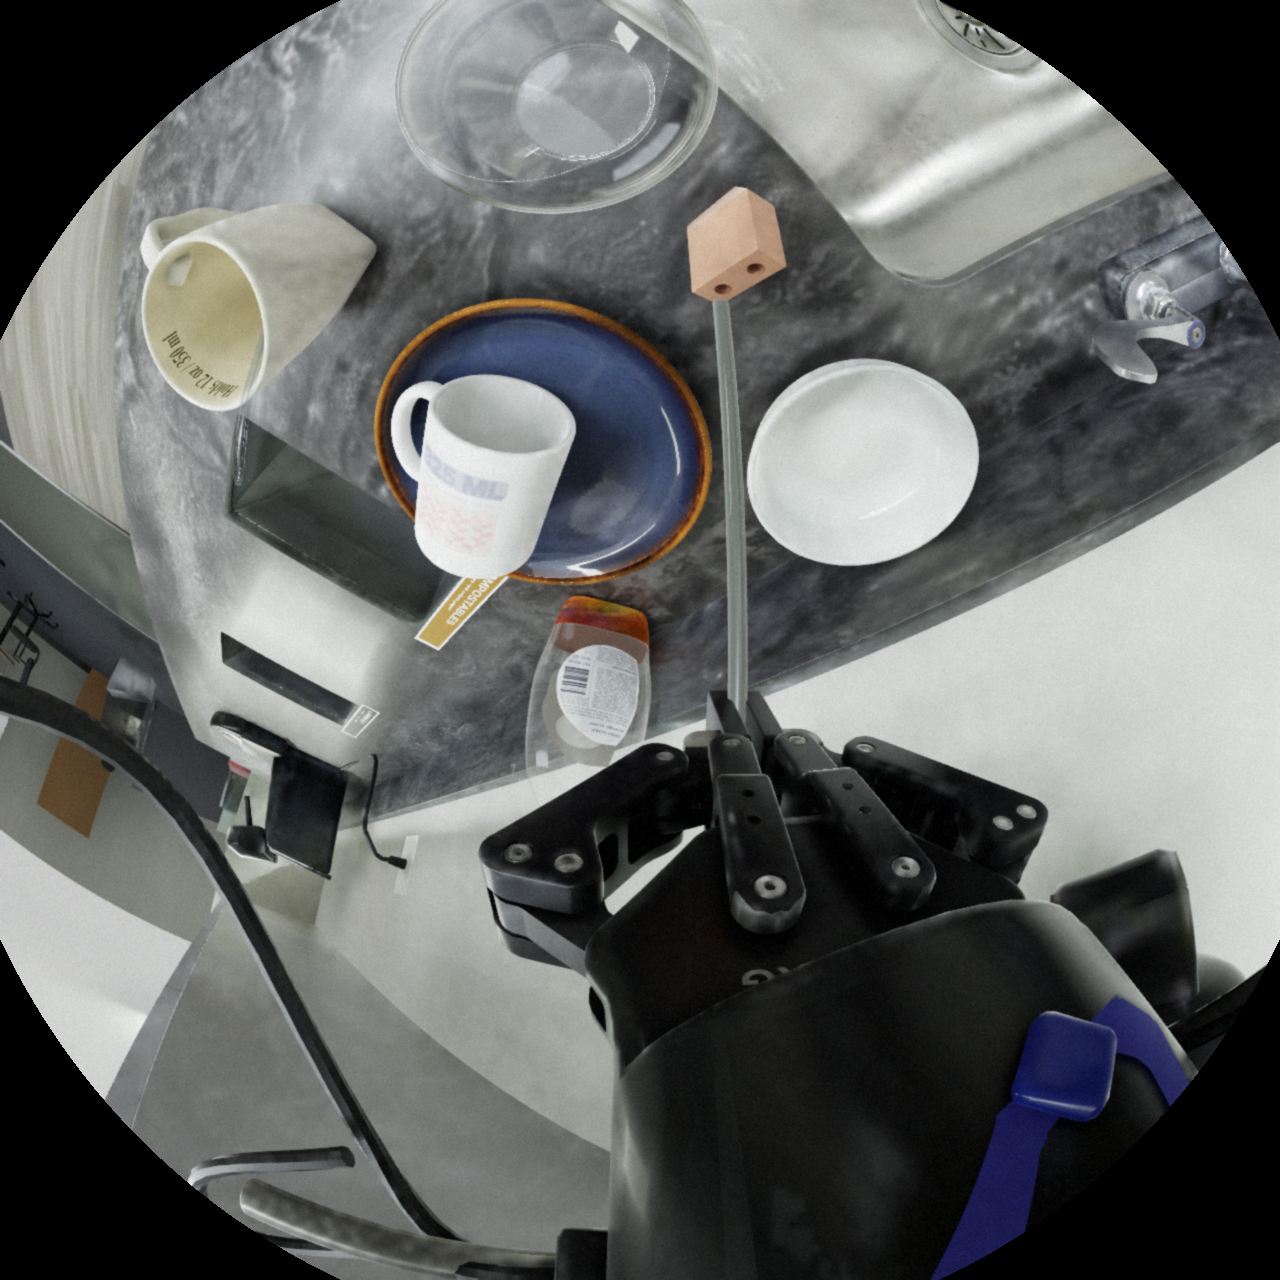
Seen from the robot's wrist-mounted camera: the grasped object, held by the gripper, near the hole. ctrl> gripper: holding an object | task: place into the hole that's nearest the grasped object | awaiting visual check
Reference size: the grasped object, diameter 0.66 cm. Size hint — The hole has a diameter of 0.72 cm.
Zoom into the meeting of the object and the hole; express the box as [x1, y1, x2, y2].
[680, 280, 780, 380]
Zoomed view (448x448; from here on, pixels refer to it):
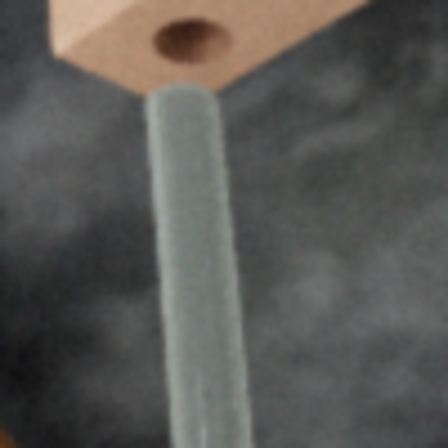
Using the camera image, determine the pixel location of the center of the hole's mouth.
[193, 42]
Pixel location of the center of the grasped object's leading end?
[181, 105]
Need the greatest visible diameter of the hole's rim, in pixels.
81
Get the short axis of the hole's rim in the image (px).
45
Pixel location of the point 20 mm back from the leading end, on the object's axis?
[197, 268]
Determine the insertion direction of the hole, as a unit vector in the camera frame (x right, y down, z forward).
[-0.01, -1.00, -0.06]
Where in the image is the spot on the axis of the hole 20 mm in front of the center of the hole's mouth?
[210, 214]
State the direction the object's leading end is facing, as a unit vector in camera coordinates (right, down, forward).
[0.00, -1.00, 0.02]
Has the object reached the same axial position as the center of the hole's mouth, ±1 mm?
No
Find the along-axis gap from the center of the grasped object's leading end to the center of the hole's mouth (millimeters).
3
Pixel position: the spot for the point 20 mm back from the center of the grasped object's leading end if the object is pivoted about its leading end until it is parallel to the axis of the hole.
[197, 278]
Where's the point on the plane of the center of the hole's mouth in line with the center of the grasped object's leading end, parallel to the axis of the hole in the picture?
[179, 79]
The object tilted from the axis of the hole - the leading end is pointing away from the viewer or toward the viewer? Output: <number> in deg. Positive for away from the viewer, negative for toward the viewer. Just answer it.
5
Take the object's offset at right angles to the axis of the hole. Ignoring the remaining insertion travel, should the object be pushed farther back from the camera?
No.
